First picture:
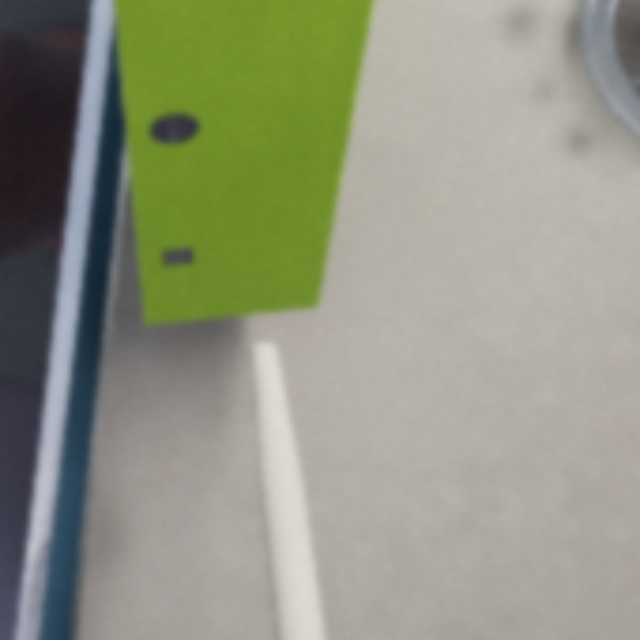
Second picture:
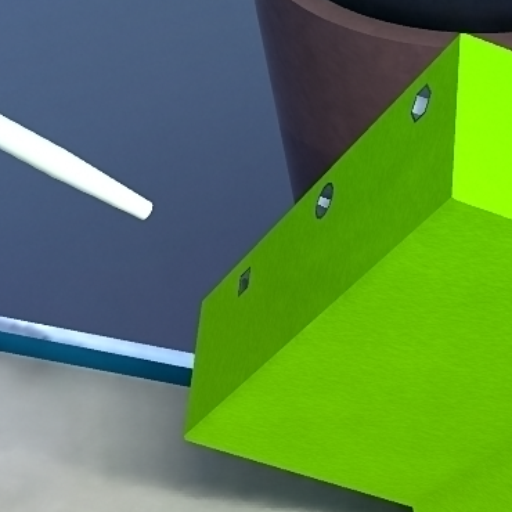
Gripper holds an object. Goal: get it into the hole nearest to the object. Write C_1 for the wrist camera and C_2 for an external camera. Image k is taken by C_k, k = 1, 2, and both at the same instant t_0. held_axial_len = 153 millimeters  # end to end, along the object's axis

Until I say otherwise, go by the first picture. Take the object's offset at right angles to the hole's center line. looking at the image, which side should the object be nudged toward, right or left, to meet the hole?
left
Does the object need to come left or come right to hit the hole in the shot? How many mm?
Left, 6.8 mm
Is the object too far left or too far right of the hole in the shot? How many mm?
Right, 6.8 mm
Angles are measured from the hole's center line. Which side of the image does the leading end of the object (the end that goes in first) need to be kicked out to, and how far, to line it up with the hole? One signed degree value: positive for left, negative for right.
2°
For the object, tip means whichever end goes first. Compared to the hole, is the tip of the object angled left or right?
Right.
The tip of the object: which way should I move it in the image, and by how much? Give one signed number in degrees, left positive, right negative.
2°
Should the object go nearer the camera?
Yes
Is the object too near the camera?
No
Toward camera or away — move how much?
9.3 mm toward the camera.
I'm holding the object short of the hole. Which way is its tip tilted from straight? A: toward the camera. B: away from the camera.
B
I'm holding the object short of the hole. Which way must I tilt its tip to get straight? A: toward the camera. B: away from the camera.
A
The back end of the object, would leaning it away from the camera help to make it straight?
Yes
